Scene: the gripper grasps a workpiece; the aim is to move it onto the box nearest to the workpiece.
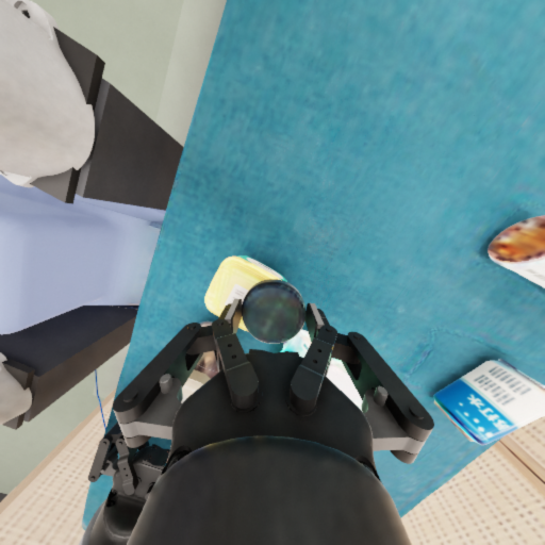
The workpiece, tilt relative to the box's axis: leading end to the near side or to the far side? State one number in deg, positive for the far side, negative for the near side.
1
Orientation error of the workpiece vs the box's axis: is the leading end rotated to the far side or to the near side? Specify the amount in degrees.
1° to the far side
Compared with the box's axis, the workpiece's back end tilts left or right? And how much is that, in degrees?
0°
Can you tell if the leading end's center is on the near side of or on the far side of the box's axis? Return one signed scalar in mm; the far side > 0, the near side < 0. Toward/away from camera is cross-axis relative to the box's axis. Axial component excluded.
1
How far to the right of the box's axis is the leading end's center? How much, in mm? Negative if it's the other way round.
28
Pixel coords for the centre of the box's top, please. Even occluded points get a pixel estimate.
(248, 302)
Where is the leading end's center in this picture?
(273, 309)
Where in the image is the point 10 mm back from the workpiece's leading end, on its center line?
(273, 313)
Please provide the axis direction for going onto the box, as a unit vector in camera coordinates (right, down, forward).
[0.03, -0.26, 0.96]
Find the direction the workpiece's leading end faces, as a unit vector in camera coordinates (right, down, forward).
[0.02, -0.24, 0.97]
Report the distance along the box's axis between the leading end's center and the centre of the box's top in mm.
2 mm
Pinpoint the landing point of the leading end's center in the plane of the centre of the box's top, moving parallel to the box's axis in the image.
(273, 308)
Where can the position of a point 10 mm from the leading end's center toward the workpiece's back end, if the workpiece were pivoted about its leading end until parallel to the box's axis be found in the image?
(273, 313)
